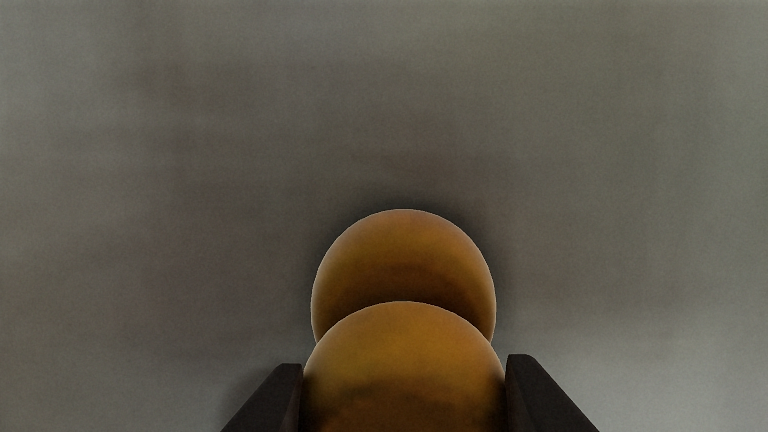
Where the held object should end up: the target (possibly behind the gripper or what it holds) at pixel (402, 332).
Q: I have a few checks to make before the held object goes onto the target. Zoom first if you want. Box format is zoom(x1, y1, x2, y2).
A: zoom(240, 92, 580, 432)
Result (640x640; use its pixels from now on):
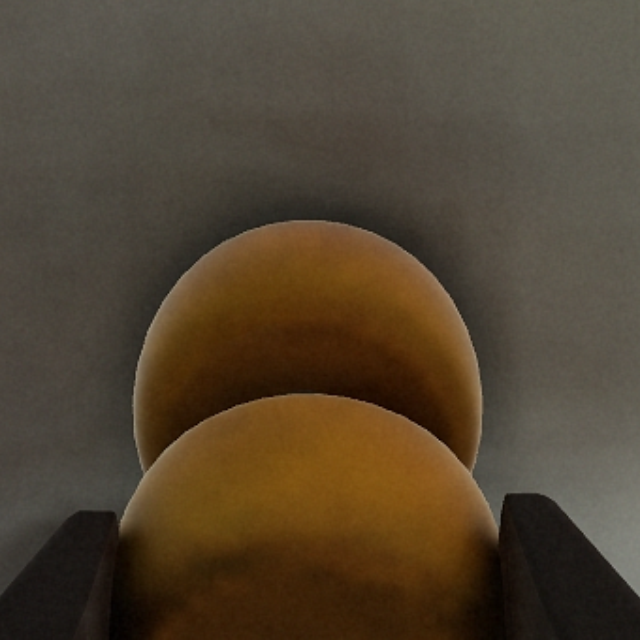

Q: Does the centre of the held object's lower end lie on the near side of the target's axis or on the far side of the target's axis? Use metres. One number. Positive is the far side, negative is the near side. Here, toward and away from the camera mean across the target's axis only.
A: +0.0033

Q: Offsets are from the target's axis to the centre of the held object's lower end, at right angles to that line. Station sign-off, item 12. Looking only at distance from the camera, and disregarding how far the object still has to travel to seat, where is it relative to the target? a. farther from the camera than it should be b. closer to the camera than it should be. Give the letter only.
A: a

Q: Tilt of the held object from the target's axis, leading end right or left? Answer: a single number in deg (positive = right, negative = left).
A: -1.0

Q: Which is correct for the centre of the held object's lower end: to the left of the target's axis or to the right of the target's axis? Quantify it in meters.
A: 0.0003 m right

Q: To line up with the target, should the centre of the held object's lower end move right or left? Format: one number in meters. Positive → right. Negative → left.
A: -0.0003

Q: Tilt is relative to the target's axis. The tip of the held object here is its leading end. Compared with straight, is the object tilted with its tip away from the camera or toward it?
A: It's tilted with its tip toward the camera.

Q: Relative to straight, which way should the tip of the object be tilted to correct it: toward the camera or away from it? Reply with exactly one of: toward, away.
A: away

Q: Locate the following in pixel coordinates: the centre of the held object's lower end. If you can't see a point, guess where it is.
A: (308, 524)

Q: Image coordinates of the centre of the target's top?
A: (305, 452)

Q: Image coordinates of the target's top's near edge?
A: (310, 303)

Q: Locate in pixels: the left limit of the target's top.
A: (143, 447)

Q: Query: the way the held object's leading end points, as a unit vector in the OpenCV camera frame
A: [0.02, -0.48, 0.88]

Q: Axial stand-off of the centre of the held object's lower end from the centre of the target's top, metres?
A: 0.0051 m

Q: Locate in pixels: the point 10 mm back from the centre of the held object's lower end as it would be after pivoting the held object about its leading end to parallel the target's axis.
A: (305, 599)

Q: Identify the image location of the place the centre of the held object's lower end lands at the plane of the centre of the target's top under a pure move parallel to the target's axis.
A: (309, 490)

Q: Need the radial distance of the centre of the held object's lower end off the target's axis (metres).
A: 0.0033
